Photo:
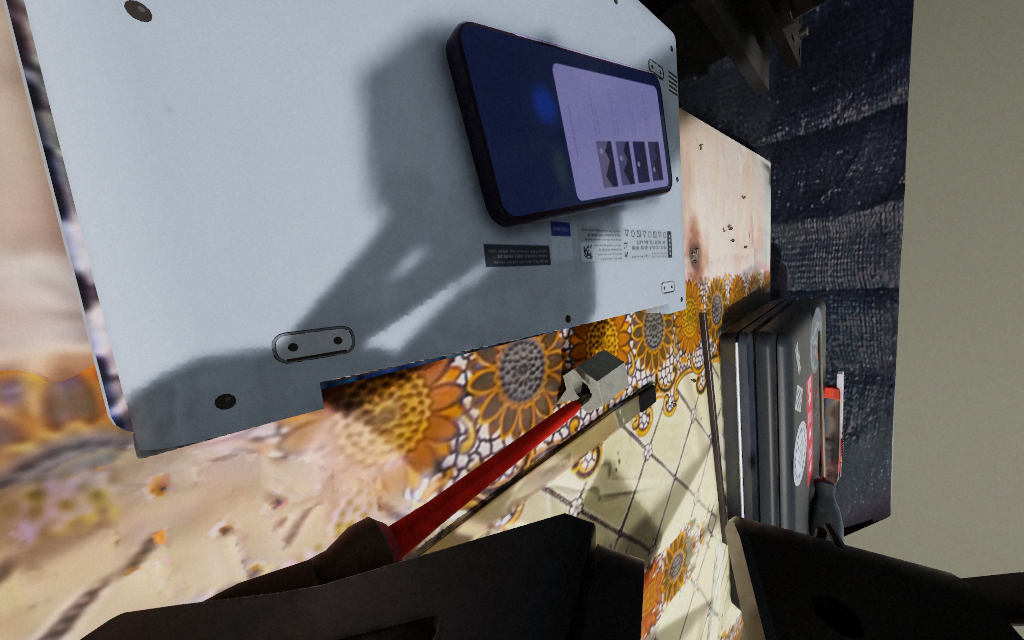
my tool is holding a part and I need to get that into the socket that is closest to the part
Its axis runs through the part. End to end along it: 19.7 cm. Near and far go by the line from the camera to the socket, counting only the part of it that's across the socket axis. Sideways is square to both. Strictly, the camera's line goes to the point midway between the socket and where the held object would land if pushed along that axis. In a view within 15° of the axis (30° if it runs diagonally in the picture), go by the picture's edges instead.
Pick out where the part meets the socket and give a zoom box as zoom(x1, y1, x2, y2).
zoom(530, 320, 650, 440)
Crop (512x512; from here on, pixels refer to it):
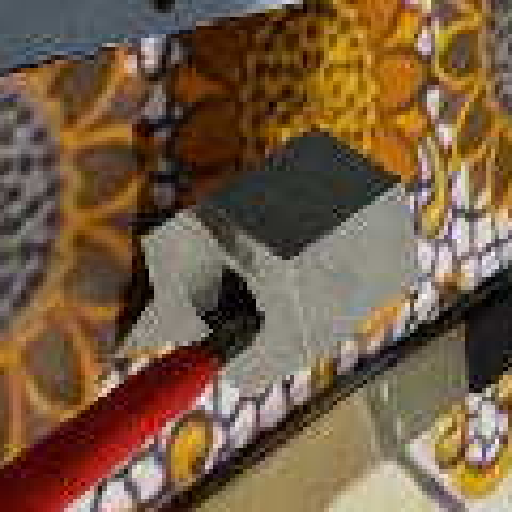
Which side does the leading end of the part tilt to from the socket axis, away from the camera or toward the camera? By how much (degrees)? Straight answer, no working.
Away, 10°
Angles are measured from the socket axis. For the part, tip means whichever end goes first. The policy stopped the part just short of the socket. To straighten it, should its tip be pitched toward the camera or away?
Its tip should be pitched toward the camera.
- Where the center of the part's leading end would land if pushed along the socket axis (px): (284, 299)
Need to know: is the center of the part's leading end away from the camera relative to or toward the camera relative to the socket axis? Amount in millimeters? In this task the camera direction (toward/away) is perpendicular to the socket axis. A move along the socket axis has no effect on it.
Toward, 9.6 mm
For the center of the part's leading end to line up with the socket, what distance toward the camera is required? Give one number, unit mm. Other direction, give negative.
-9.6
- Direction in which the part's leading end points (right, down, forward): [0.69, -0.19, 0.69]
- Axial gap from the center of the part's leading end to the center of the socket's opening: 4.5 mm
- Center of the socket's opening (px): (221, 299)
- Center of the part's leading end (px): (262, 315)
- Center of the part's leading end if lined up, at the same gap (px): (199, 314)
